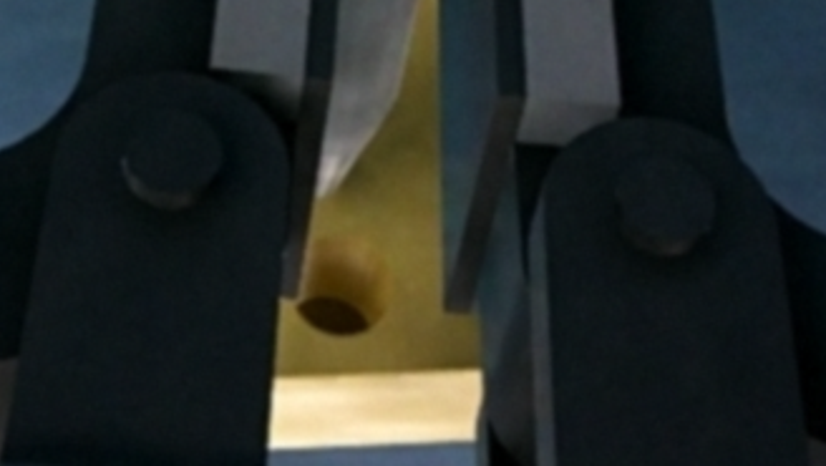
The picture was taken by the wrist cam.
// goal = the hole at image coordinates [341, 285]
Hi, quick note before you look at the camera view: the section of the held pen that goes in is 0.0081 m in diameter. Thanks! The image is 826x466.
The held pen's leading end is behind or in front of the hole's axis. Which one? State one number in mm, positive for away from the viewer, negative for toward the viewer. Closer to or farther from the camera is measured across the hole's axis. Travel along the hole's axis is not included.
8.1
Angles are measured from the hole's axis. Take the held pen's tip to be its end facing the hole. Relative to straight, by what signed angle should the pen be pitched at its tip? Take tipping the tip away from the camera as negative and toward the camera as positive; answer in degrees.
-2°
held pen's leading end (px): [321, 183]
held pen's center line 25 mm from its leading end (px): [346, 54]
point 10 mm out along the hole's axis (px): [351, 243]
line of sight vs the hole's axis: 21°
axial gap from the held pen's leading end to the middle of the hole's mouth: 2.5 mm
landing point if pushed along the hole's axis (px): [318, 193]
